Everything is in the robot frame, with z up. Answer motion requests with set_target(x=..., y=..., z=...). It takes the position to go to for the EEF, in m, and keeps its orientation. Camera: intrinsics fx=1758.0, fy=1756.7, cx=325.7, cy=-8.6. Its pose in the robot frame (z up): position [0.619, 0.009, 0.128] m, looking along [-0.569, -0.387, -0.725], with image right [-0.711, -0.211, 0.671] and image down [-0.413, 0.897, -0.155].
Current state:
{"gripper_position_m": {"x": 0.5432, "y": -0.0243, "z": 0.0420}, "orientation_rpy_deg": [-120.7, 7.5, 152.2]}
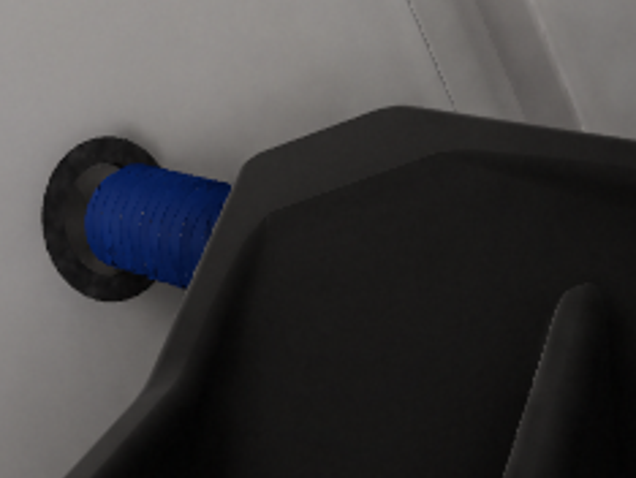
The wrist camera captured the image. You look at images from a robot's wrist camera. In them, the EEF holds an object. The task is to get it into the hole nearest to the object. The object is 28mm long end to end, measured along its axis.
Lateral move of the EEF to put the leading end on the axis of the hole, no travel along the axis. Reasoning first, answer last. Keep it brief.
Now at {"x": 0.5432, "y": -0.0243, "z": 0.0420}
Move by {"x": -0.0001, "y": 0.0001, "z": 0.0000}
x: 0.5432 - 0.0001 = 0.5431
y: -0.0243 + 0.0001 = -0.0242
z: 0.0420 + 0.0000 = 0.0420
=> set_target(x=0.5431, y=-0.0242, z=0.0420)
